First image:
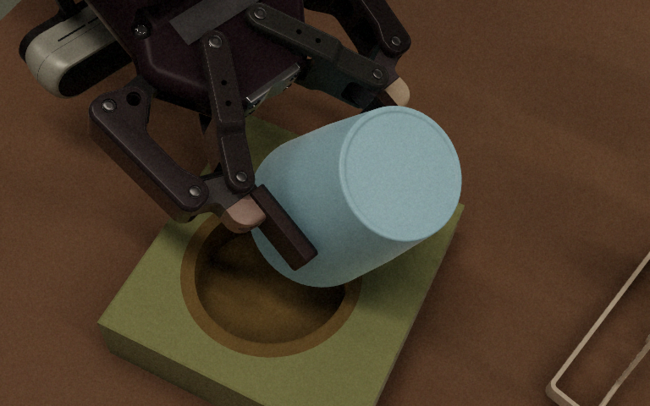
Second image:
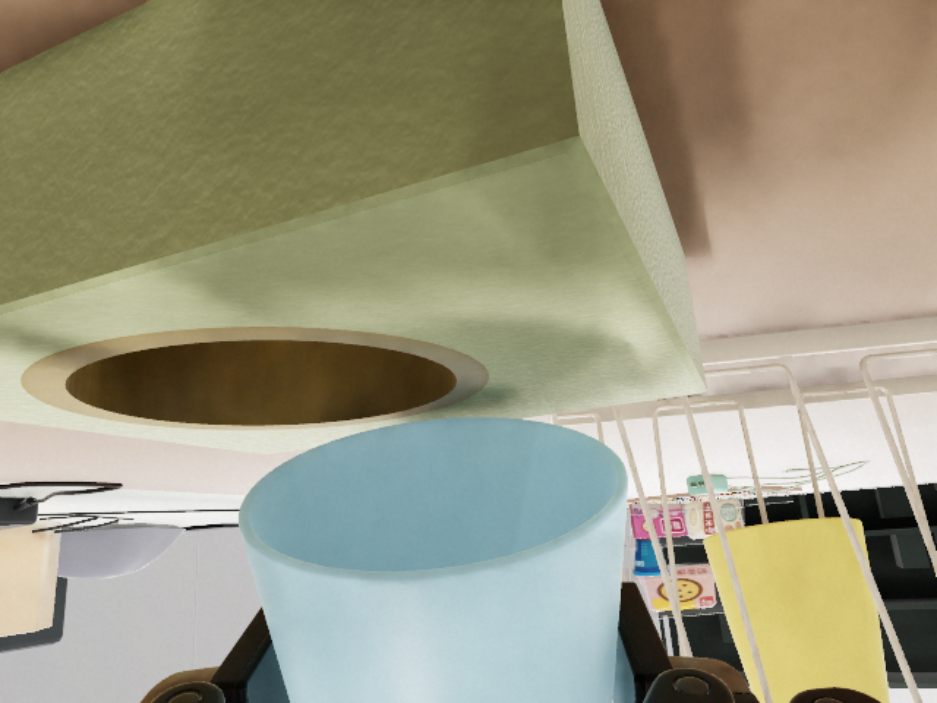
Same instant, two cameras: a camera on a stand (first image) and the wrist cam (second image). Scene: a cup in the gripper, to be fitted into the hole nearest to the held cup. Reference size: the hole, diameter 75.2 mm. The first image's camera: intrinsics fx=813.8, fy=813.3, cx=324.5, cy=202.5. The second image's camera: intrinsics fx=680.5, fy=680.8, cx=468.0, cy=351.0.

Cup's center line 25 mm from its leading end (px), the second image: (446, 590)

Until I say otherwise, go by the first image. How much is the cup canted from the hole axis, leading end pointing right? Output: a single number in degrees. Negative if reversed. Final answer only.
-19.6
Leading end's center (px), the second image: (433, 475)
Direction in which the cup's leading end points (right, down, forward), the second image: [-0.09, -0.97, -0.21]
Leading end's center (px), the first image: (320, 210)
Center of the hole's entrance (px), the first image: (272, 270)
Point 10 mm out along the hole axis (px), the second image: (274, 441)
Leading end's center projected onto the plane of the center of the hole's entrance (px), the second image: (428, 379)
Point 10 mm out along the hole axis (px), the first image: (272, 260)
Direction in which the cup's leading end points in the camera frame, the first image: [-0.38, 0.18, 0.91]
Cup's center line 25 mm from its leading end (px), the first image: (340, 201)
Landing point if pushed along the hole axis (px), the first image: (318, 230)
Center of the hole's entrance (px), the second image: (274, 393)

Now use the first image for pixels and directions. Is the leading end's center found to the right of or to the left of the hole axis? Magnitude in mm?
21 mm right

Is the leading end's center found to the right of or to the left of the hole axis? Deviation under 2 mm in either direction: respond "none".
Right

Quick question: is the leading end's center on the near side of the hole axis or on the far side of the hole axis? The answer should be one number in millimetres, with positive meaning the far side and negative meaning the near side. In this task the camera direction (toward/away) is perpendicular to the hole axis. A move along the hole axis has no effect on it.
+24

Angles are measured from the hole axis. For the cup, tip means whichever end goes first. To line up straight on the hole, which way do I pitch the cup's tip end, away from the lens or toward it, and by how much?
Toward the lens, 20.1°

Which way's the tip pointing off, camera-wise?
Away from the camera.

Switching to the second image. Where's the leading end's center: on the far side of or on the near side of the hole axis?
Near side
